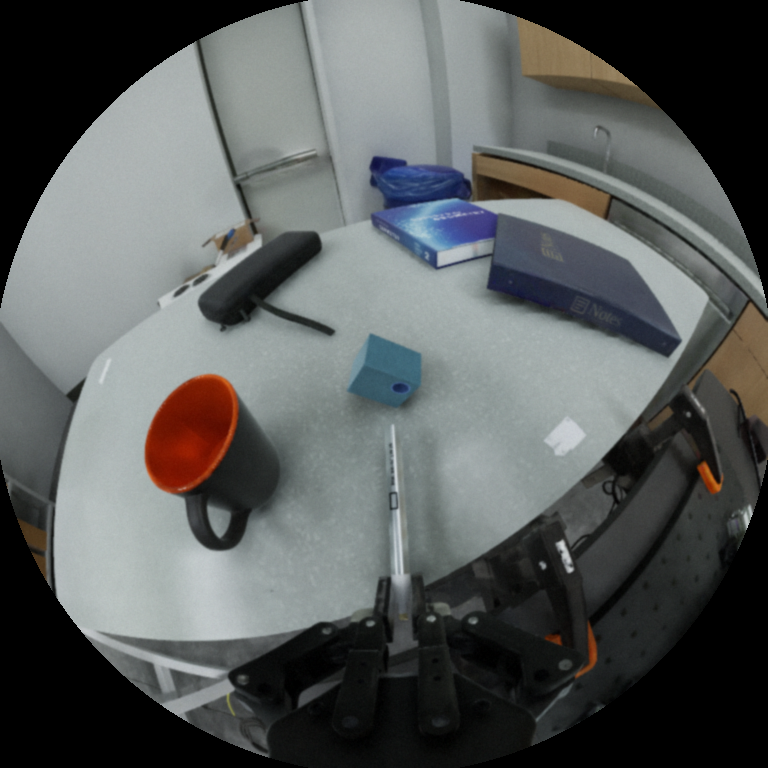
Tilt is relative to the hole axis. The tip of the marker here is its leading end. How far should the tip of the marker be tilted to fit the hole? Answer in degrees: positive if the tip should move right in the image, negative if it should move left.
+8°

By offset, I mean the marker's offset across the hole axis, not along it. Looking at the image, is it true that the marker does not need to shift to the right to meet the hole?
No

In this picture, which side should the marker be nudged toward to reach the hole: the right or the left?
It should be nudged toward the right.
